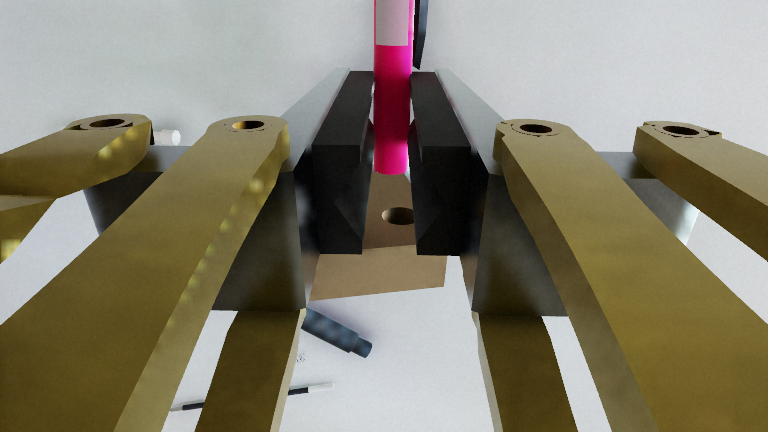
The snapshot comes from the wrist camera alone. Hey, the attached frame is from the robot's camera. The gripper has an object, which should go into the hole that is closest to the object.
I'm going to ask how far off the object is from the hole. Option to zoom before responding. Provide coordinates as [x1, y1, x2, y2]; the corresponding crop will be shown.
[240, 20, 470, 250]
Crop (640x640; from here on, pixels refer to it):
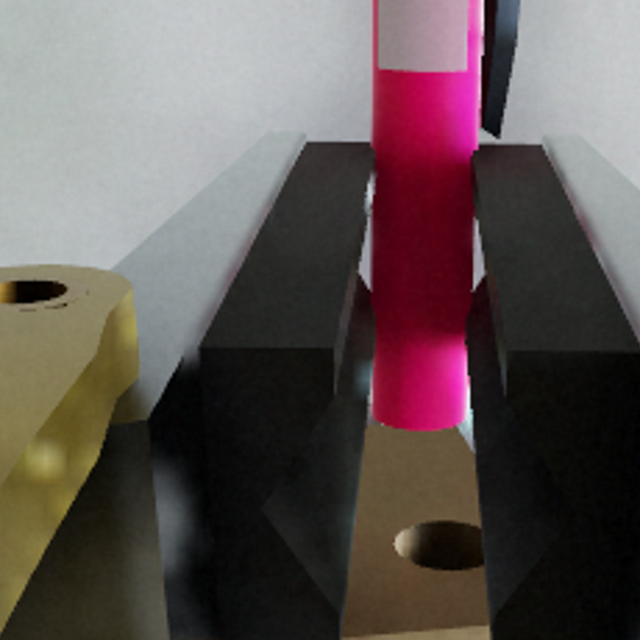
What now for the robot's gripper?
Move the object 3.9 mm right and 2.3 mm to the near side. Then slide it straight in.
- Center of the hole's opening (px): (447, 544)
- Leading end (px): (419, 413)
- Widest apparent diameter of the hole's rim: 105 px
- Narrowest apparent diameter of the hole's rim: 49 px
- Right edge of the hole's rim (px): (500, 547)
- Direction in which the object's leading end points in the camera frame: [-0.01, 0.89, 0.46]
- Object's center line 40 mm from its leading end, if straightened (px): (432, 33)
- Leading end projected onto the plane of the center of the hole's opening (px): (415, 534)
